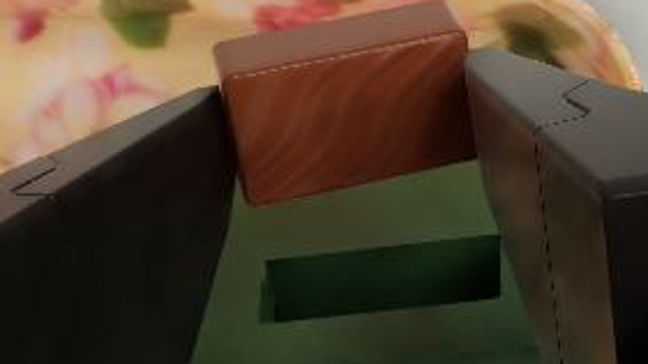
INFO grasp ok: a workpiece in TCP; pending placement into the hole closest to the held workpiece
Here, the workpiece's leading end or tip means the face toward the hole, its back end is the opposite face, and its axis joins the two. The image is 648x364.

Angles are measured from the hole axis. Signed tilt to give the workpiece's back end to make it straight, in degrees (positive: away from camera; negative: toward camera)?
-5°
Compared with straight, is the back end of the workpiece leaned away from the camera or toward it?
Away from the camera
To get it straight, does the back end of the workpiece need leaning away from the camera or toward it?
Toward the camera
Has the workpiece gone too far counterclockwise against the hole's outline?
Yes
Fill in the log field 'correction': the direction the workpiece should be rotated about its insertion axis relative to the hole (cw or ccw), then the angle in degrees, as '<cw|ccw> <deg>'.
cw 12
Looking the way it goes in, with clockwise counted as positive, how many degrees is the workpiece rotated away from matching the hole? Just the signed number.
-12
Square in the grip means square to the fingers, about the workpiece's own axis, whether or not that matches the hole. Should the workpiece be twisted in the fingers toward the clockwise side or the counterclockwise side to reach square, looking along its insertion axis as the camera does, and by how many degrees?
the clockwise side, 12 degrees
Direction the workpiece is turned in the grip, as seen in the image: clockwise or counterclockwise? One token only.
counterclockwise
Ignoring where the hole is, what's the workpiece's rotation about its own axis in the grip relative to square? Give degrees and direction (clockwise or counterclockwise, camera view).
12° counterclockwise
